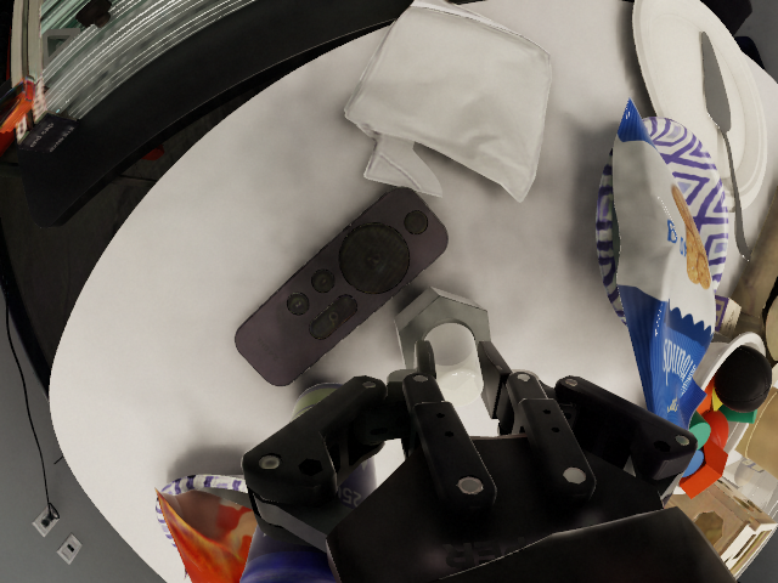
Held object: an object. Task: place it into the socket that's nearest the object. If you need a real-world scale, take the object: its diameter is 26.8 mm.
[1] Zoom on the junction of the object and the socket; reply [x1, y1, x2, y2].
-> [380, 260, 520, 400]
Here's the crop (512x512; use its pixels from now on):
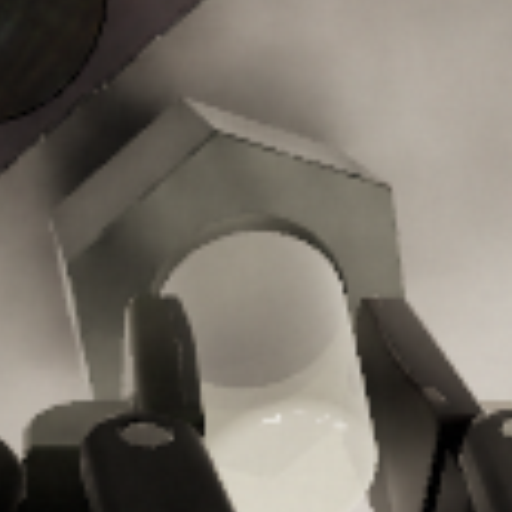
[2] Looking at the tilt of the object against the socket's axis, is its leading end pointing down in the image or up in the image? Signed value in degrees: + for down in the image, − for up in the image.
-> -14
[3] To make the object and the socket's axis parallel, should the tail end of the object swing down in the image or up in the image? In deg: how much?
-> Up, 14°
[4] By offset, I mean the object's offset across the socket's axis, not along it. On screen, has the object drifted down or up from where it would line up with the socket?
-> Up
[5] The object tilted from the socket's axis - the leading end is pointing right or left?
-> Right
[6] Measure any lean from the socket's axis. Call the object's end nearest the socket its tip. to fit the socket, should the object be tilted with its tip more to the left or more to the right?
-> left
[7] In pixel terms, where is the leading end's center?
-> (250, 313)
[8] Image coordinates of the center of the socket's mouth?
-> (247, 315)
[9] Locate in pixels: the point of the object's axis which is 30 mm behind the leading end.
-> (281, 448)
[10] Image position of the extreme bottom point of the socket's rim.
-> (242, 411)
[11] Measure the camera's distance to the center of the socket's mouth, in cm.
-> 18.7 cm
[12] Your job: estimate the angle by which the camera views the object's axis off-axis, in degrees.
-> 35°
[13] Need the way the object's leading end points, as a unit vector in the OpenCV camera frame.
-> [0.02, -0.42, 0.91]
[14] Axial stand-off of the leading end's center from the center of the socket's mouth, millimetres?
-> 6.2 mm
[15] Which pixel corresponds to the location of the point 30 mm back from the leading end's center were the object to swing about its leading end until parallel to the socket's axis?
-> (309, 397)
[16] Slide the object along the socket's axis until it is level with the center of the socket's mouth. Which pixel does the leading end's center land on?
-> (240, 298)
